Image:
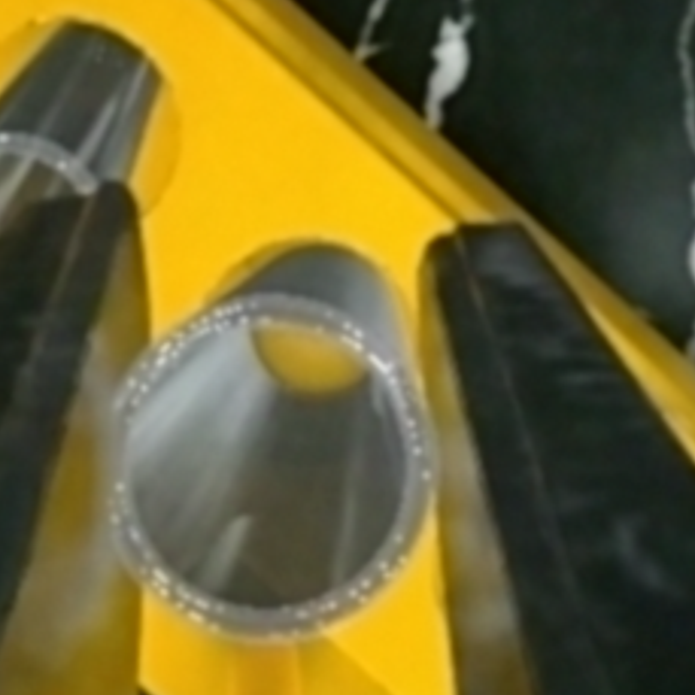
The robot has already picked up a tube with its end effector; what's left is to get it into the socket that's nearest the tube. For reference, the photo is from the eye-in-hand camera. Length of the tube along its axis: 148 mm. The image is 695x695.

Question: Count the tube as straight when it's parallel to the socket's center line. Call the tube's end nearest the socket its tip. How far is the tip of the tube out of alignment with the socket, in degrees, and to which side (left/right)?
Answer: 2 degrees, right
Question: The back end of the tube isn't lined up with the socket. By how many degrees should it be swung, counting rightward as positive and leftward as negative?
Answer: +2°
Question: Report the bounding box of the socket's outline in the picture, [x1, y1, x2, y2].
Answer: [193, 237, 419, 463]
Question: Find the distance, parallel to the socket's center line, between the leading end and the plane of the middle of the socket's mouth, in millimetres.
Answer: Unclear when looking along the axis: about 0 to 19 mm. A side view would help.
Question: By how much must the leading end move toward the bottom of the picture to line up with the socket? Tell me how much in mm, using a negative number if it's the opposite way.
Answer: 3.3
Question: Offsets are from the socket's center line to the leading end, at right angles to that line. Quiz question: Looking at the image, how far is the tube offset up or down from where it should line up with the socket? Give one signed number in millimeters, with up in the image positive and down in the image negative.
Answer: +3.3 mm
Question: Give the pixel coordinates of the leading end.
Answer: x=320, y=319
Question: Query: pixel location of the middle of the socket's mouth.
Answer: x=306, y=350
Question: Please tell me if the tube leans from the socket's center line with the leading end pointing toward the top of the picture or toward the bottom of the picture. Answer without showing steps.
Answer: Down
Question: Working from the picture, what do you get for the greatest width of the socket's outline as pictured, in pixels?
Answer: 227
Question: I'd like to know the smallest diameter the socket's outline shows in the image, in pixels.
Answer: 221
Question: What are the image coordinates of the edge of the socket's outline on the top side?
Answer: x=306, y=237
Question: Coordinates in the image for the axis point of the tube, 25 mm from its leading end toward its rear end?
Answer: x=315, y=332
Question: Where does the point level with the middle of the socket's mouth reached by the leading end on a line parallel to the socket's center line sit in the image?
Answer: x=320, y=316
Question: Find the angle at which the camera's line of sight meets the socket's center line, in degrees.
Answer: 11
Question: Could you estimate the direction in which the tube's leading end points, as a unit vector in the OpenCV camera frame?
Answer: [-0.01, 0.13, 0.99]
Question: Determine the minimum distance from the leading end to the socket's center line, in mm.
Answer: 3.6
